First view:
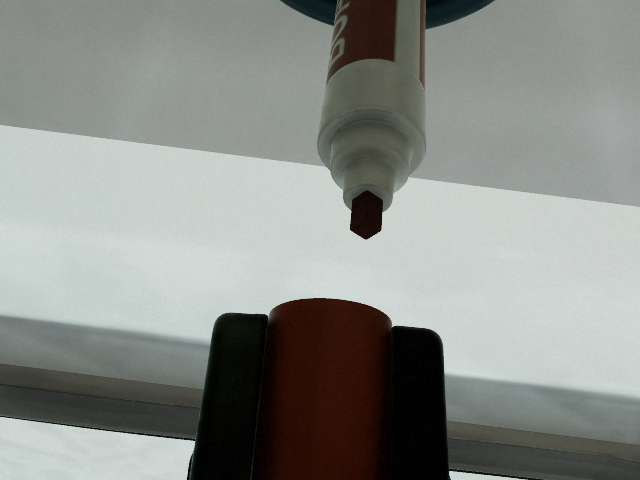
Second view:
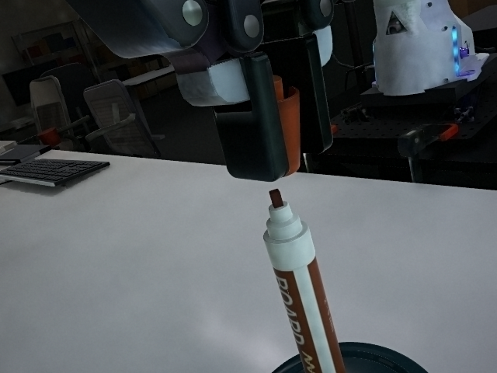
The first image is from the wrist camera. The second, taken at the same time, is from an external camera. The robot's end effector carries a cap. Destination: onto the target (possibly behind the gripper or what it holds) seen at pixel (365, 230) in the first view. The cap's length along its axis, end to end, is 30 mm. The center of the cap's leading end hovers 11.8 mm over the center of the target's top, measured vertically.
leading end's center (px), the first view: (330,319)
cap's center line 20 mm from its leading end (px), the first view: (320,460)
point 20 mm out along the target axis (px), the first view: (357,348)
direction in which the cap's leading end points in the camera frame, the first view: [0.07, -0.90, 0.43]
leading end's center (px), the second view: (273,166)
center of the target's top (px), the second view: (274,191)
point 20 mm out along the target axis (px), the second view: (259,140)
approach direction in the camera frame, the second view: [0.27, 0.89, 0.36]
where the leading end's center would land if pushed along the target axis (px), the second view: (281,197)
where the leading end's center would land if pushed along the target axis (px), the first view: (336,255)

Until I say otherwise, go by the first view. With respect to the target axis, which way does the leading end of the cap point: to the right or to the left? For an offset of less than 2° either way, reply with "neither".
neither

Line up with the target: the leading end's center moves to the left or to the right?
right

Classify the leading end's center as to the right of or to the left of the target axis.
left

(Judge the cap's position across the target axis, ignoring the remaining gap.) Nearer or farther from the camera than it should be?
farther

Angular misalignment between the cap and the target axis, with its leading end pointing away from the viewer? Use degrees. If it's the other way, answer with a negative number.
-12.7

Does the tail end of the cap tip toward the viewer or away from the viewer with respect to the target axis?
away
